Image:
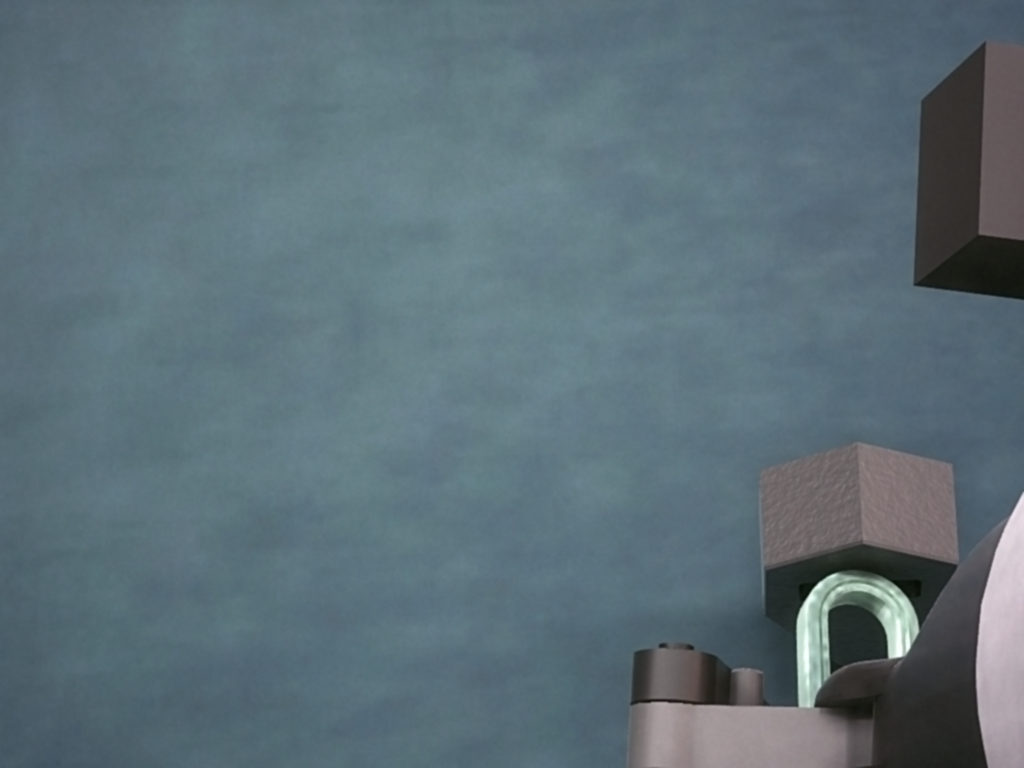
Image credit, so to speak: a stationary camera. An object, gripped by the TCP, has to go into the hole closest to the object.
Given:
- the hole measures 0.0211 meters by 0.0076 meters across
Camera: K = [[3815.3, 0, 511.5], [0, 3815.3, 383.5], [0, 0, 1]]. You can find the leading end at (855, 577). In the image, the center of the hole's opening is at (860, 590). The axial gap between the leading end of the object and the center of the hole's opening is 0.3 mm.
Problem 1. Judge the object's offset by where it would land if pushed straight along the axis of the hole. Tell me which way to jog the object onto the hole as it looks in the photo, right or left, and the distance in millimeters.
Right, 0.7 millimeters
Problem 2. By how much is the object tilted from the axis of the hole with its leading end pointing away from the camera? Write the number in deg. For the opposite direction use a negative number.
+2
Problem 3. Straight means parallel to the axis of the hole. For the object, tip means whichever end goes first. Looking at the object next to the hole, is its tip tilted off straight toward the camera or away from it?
Its tip is tilted off away from the camera.
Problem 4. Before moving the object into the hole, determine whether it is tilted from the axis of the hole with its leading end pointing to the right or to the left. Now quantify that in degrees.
0°
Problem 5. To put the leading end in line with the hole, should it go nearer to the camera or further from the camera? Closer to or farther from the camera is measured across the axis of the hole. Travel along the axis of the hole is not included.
Further
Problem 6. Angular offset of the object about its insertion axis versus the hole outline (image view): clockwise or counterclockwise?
clockwise
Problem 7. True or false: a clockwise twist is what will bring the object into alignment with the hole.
False
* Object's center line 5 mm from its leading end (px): (856, 603)
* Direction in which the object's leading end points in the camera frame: [0.00, -0.86, 0.50]
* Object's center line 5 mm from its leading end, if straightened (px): (856, 603)
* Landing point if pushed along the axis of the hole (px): (855, 575)
